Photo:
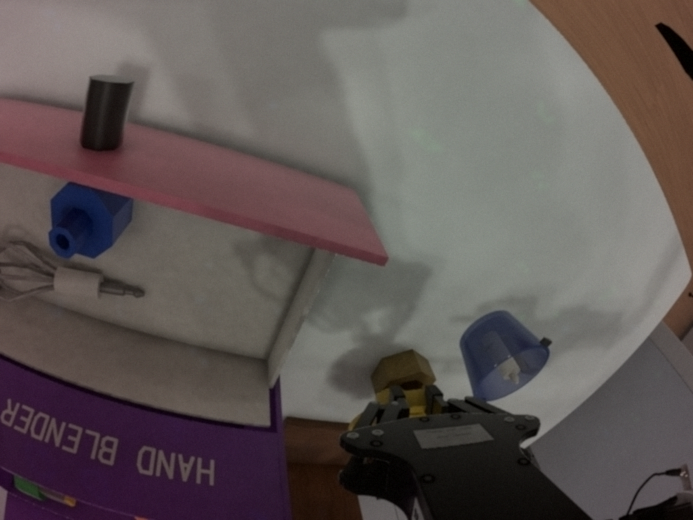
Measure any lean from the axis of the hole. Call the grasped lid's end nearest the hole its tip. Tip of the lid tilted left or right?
Right
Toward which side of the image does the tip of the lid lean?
Right
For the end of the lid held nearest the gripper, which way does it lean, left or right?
left
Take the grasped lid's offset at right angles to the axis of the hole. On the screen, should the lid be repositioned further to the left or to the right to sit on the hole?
It should be repositioned further to the right.
